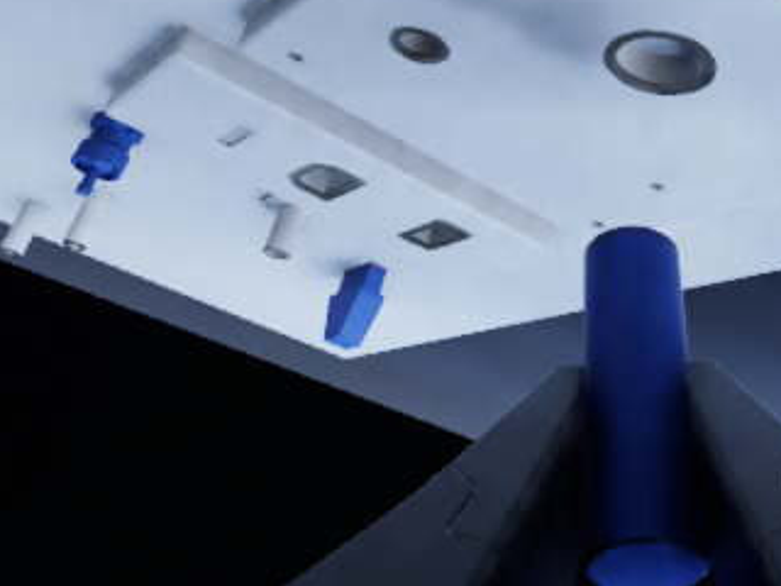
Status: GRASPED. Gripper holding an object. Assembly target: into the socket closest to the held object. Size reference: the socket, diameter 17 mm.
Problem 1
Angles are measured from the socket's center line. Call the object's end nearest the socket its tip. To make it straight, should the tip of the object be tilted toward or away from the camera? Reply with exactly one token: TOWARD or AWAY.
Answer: TOWARD
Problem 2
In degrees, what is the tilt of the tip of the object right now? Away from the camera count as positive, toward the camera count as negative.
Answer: +17°
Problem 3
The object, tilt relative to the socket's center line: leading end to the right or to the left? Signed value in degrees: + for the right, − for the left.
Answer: -9
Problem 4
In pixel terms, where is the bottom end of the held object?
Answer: (631, 255)
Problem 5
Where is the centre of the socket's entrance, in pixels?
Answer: (659, 63)
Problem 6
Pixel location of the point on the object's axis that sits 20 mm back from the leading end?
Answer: (636, 361)
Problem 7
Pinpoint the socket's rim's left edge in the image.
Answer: (615, 56)
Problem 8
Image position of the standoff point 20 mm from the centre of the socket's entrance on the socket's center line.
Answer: (645, 156)
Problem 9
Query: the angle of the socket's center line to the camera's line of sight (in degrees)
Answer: 57
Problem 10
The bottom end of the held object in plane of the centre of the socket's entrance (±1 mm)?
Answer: No
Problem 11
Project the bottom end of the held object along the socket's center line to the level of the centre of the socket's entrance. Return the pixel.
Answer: (658, 69)
